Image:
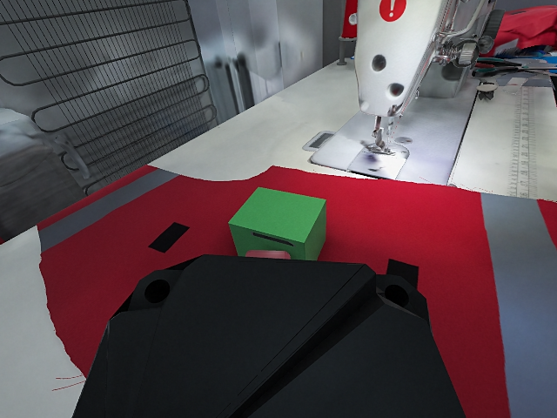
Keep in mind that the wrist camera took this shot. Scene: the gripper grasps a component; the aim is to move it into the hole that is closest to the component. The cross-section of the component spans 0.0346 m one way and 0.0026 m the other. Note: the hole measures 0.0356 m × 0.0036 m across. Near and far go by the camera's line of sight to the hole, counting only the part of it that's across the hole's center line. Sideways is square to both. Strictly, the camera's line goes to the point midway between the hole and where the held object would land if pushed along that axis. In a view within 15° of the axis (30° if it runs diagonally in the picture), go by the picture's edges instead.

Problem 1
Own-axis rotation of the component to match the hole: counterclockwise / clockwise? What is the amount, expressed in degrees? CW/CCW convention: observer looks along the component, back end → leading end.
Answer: Counterclockwise, 10.6 degrees

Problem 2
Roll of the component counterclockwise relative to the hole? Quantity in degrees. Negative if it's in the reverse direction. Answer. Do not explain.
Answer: -10.6

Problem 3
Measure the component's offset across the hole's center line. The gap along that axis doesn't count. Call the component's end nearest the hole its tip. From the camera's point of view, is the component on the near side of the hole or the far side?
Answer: The far side.

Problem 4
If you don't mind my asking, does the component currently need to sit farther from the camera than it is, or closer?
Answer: closer

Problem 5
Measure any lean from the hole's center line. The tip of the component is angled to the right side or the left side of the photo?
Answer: It is angled to the left side.

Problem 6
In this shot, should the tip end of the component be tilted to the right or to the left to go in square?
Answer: It should be tilted to the right.
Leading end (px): x=268, y=251
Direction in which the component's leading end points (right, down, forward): [-0.01, -0.69, 0.73]
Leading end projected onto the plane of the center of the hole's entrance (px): x=272, y=244
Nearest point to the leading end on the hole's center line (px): x=268, y=245
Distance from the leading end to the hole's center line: 7.0 mm
